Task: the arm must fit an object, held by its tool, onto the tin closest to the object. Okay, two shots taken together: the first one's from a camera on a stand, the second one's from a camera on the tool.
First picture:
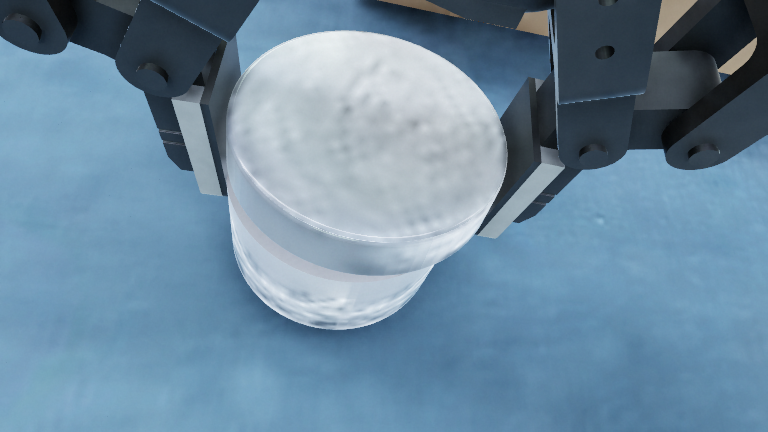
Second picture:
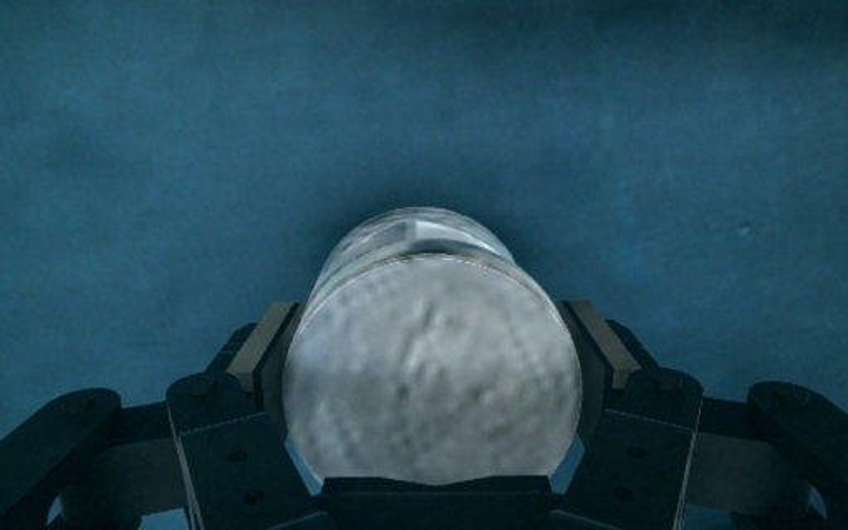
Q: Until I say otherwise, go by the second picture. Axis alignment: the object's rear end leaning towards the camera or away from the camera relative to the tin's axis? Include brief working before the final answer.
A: If it were straight, the object would be seen about 27° from end-on
It's seen about 22° from end-on
Its rear end leans 27 - 22 = 5° towards the camera, so its leading end points away from the camera
Final answer: towards
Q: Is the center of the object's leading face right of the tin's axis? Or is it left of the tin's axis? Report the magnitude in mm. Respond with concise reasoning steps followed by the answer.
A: Leading end at (431, 376), tin at (420, 363)
Gap along the axis ≈ 5.8 mm
Pushed straight on, it lands at (430, 364)
Its miss has a component of 10.2 px right
Scale that way ≈ 4.39 px/mm
Offset = 10.2 / 4.39 = 2.3 mm
Final answer: right, 2.3 mm
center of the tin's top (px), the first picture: (351, 169)
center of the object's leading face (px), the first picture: (364, 157)
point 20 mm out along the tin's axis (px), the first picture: (364, 116)
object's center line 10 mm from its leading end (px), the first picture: (371, 128)
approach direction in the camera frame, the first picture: [-0.19, 0.48, 0.86]
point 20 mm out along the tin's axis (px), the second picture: (421, 408)
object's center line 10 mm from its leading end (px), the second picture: (432, 395)
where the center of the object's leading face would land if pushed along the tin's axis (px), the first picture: (360, 171)
